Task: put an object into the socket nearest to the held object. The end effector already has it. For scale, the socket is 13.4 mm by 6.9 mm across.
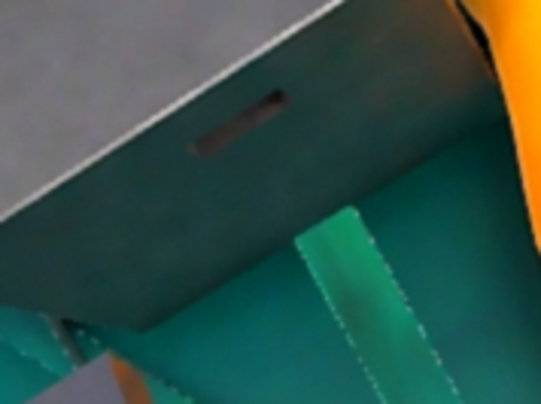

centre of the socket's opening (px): (240,125)
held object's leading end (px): (323,222)
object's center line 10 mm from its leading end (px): (364,296)
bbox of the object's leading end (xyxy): [293, 203, 354, 241]
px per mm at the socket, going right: 8.3
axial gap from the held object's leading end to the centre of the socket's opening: 15.7 mm
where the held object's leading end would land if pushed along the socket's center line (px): (261,106)
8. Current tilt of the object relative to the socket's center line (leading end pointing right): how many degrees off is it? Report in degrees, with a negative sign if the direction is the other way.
-1
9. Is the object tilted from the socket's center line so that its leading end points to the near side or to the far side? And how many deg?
0 degrees
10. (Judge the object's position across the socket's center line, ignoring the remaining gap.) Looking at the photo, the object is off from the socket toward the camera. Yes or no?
Yes
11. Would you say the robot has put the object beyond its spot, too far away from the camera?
No
